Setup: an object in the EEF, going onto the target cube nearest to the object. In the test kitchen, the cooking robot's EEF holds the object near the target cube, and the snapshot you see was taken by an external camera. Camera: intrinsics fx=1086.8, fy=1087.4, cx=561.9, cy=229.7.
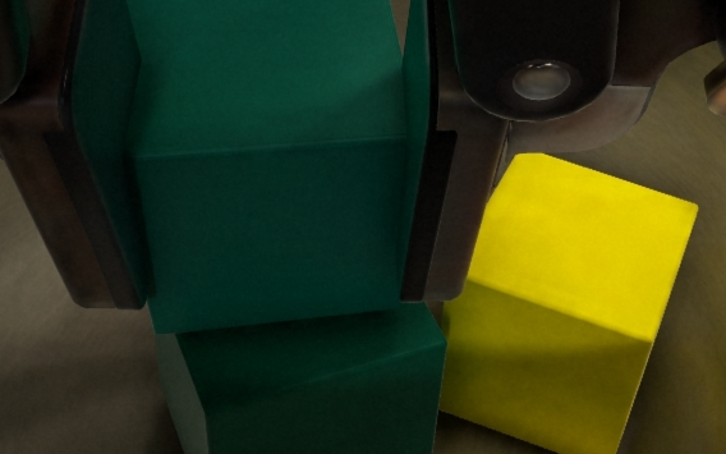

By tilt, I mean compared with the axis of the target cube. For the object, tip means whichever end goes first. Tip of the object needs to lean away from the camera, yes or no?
No
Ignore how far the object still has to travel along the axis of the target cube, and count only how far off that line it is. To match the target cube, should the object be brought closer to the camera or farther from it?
Closer
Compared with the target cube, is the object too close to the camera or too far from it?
Too far
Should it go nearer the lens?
Yes
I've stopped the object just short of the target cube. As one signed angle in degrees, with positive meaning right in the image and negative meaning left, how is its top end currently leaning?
-2.4°
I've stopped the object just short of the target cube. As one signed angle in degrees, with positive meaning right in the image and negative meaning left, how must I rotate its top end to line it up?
2.4°
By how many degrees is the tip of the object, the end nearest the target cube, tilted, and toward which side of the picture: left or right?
2.4° to the right
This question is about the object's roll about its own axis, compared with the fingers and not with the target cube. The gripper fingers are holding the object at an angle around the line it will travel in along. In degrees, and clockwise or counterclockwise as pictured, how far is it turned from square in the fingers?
7.3 degrees, counterclockwise
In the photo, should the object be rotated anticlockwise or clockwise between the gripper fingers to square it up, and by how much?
It should be rotated 7.3° clockwise between the fingers.
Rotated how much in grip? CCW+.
+7.3°
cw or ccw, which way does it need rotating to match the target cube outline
ccw
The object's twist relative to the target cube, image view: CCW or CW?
CW
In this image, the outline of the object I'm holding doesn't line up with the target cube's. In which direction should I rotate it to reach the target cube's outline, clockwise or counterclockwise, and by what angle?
Counterclockwise, 14.0°.
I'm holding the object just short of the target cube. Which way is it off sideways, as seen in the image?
Left.
